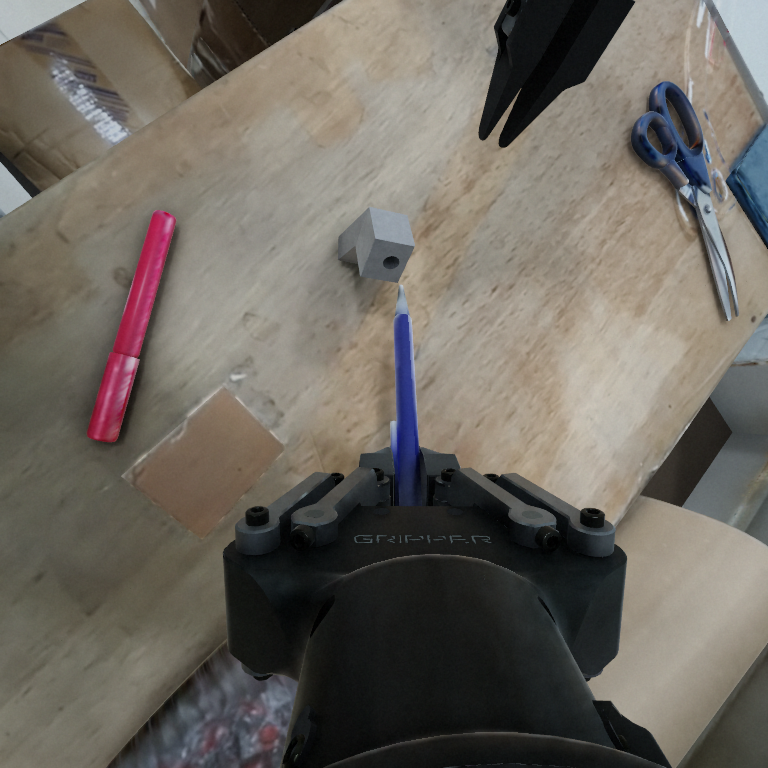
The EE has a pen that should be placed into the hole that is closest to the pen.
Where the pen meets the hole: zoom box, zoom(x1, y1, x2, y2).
zoom(340, 210, 460, 330)
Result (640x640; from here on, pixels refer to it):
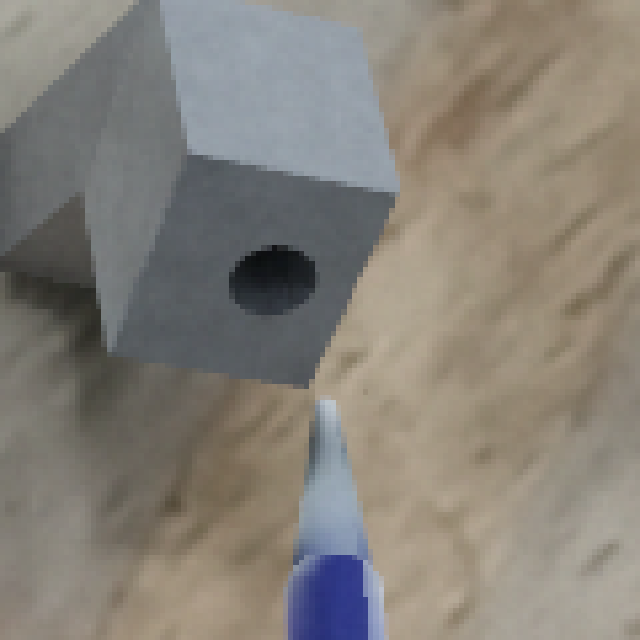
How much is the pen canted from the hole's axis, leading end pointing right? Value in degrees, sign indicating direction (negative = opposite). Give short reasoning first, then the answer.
Leading end at [325, 404]
20 mm back along its center line: [332, 554]
If it were straight, that would be at [356, 546]
The difference has a component of 25.2 px left
At about 10.29 px/mm, that's 25.2 / 10.29 = 2.4 mm
Its rear end leans asin(2.4 / 20) = 7° that way, so its leading end points right
Answer: 7
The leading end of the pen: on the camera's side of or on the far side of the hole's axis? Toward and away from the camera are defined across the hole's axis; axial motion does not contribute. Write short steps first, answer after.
Leading end at [325, 404], hole at [272, 281]
Gap along the axis ≈ 25.3 mm
Pushed straight in, it lands at [290, 242]
Its miss has a component of 34.5 px towards the camera
Scale that way ≈ 7.2 px/mm
Offset = 34.5 / 7.2 = 4.8 mm
Answer: camera's side
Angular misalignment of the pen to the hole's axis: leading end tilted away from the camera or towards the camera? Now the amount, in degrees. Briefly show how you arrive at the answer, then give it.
If it were straight, the pen would be seen about 44° from end-on
It's seen about 46° from end-on
Its rear end leans 46 - 44 = 2° away from the camera, so its leading end points towards the camera
Answer: towards, 2 deg
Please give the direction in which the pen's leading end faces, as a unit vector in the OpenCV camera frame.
[-0.02, -0.84, 0.55]
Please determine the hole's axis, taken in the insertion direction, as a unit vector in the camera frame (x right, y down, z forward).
[-0.13, -0.80, 0.58]
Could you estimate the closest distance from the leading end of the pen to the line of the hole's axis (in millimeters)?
5.5 mm
